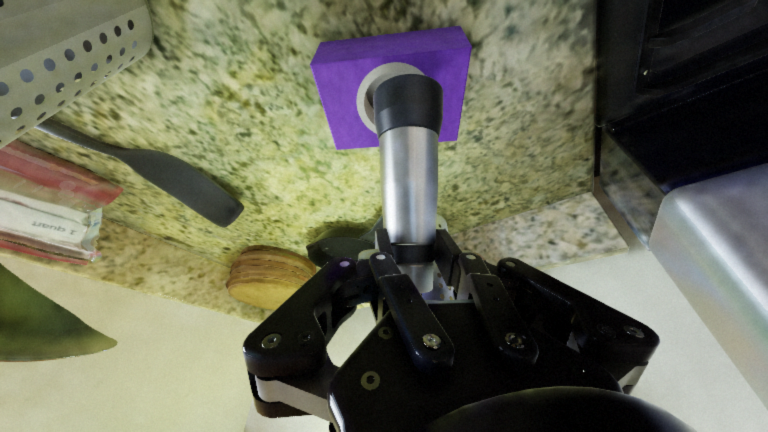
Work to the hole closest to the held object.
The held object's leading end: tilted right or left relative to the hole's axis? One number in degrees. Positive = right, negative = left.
2
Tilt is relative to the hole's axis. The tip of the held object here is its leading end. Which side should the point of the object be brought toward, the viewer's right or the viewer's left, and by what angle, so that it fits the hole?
The viewer's left, 2°
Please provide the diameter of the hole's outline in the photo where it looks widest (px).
63 px
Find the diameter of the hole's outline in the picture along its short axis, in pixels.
60 px
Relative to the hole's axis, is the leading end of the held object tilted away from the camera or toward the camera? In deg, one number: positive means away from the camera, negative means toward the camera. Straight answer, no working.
-32
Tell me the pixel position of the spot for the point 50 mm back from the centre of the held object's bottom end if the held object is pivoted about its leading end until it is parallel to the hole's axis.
(411, 135)
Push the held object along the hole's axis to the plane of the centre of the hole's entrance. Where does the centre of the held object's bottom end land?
(406, 78)
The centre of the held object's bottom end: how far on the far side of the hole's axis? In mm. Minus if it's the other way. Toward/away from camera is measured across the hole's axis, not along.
-22
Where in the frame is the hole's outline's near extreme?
(392, 71)
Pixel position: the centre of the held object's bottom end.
(407, 96)
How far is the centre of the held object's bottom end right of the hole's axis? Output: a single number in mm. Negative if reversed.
11
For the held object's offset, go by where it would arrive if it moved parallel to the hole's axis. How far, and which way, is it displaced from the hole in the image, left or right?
11 mm right
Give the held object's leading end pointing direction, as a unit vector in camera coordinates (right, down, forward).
[0.00, -0.99, 0.10]
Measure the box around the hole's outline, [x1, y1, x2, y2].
[363, 71, 426, 132]
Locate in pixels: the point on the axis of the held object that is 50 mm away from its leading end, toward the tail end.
(408, 160)
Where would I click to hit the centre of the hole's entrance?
(395, 104)
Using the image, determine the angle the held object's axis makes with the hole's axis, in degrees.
32 degrees
